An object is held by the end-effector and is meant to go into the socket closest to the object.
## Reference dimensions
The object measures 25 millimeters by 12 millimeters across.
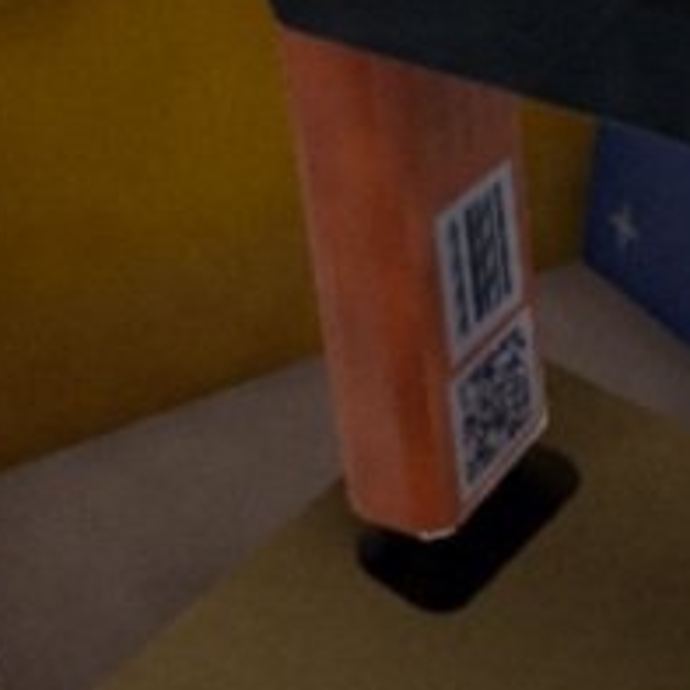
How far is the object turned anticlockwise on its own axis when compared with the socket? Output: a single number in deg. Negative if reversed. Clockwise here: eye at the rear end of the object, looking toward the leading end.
8
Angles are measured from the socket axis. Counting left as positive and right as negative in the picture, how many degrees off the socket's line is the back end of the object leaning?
5°
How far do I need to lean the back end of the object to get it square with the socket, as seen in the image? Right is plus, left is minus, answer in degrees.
5°
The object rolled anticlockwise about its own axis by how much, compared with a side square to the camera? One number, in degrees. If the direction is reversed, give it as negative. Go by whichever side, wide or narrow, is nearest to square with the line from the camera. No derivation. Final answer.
-32
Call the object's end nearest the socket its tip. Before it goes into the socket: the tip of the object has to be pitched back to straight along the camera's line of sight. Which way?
Away from the lens
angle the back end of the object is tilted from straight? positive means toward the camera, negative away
-10°
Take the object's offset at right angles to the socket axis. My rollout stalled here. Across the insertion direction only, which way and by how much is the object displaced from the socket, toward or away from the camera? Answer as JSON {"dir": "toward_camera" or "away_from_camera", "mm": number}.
{"dir": "away_from_camera", "mm": 2.6}
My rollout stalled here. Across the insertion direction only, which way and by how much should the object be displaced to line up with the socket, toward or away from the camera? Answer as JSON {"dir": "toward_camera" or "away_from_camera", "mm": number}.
{"dir": "toward_camera", "mm": 2.6}
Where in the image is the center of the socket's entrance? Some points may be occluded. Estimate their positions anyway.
x=469, y=513
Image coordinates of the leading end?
x=450, y=462
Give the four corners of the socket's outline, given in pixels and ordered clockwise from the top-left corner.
x=338, y=554, x=489, y=416, x=595, y=473, x=445, y=628
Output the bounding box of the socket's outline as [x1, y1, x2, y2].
[338, 416, 595, 628]
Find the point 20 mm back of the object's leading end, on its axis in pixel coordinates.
x=429, y=290
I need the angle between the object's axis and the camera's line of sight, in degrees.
55 degrees
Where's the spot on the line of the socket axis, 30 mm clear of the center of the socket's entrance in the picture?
x=468, y=282
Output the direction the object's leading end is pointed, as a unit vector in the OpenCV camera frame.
[0.18, 0.94, 0.30]
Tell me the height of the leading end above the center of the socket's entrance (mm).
4.4 mm
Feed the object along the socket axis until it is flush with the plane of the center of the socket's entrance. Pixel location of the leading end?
x=451, y=493
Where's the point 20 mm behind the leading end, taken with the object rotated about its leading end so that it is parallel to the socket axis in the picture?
x=448, y=311
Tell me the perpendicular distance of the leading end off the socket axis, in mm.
3.2 mm
